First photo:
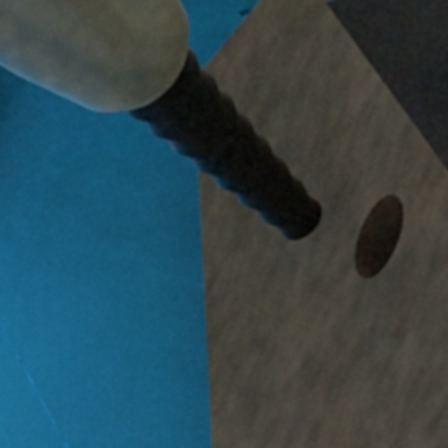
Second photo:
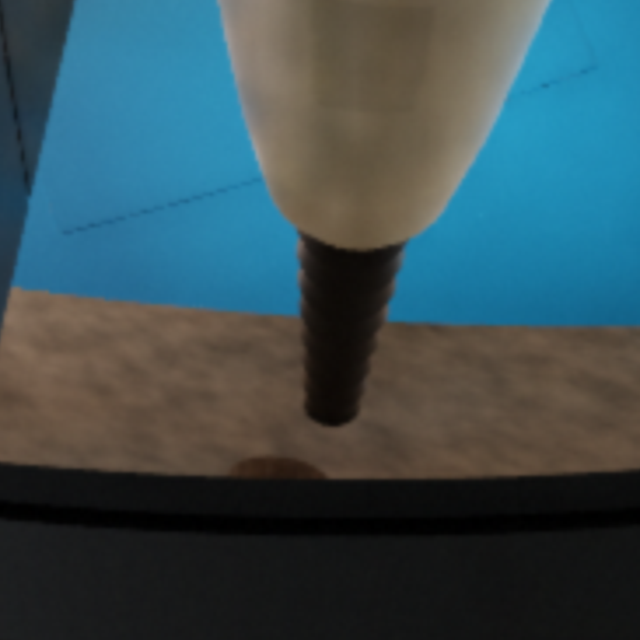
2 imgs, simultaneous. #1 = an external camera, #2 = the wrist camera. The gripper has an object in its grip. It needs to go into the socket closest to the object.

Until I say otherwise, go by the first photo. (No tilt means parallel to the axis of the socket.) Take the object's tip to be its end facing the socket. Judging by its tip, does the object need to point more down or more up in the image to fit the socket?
up
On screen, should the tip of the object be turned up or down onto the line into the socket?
up
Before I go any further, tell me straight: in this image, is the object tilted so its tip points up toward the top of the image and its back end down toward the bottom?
No
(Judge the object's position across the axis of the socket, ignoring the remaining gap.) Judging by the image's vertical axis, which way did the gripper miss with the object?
Down
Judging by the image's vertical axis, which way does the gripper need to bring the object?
Up
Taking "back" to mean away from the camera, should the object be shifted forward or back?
forward
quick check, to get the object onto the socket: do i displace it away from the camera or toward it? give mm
toward the camera, 8.6 mm
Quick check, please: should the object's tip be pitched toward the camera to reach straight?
Yes
